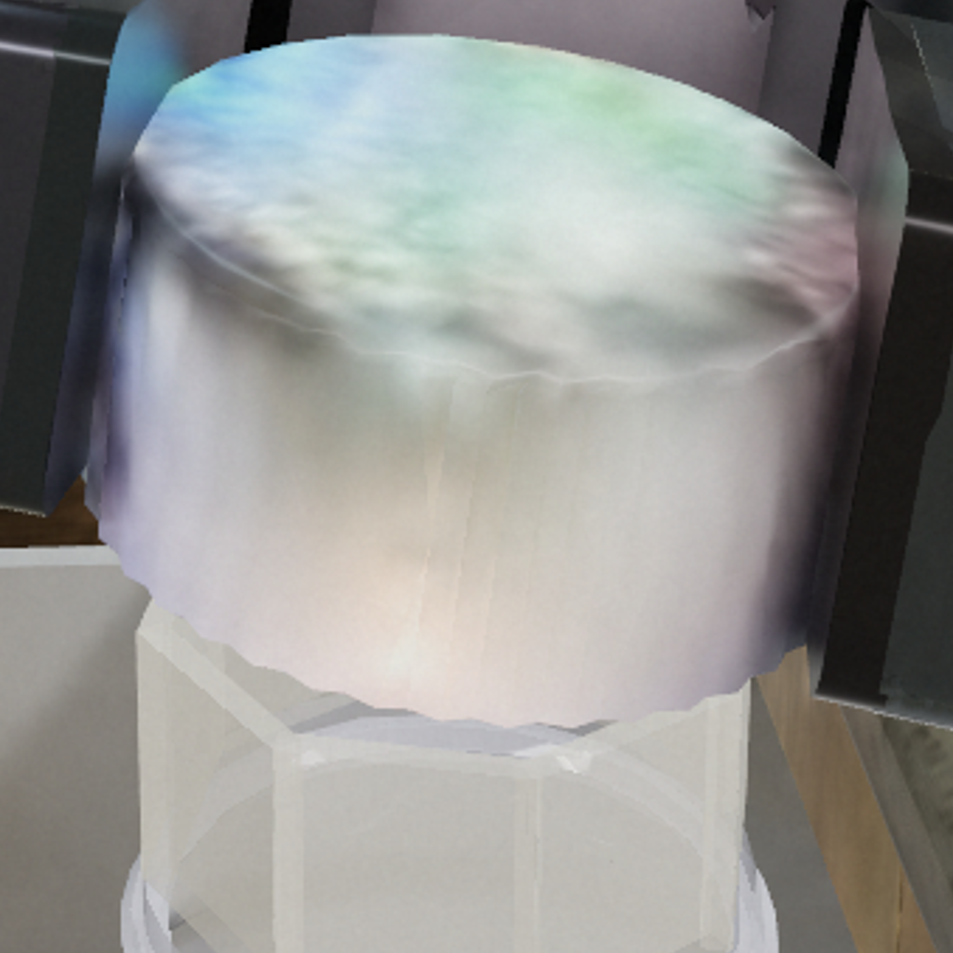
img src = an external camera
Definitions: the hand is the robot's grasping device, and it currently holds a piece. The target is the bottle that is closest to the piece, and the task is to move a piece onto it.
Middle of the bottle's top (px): (449, 597)
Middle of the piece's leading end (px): (457, 502)
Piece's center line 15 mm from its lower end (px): (499, 197)
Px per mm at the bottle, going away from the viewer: 11.8
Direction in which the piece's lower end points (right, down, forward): [-0.10, 0.95, 0.30]
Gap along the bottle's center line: 4.5 mm
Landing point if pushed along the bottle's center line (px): (456, 593)
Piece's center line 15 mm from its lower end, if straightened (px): (459, 190)
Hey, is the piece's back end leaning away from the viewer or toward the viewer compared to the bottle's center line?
Toward
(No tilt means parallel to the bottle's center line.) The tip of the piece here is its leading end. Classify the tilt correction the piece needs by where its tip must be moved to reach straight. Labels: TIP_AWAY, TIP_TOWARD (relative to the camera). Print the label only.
TIP_TOWARD
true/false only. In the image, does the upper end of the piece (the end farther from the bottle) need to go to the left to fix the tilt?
true
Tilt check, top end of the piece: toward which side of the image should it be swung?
Left
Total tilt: 7°
